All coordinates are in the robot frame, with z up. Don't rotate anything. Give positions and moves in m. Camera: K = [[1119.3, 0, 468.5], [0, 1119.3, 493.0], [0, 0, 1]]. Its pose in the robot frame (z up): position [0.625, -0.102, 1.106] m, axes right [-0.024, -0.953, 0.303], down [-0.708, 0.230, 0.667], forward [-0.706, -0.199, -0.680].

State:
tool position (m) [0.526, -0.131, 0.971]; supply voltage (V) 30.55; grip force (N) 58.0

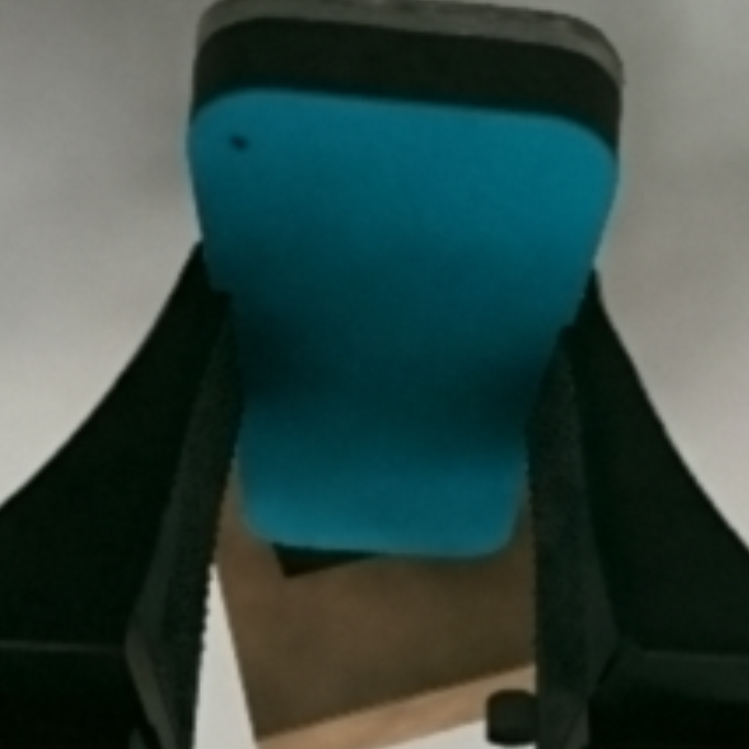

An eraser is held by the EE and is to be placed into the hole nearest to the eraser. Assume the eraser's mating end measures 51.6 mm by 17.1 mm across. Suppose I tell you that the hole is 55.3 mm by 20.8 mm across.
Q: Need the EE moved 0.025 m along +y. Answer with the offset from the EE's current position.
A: [0.000, 0.025, 0.000]
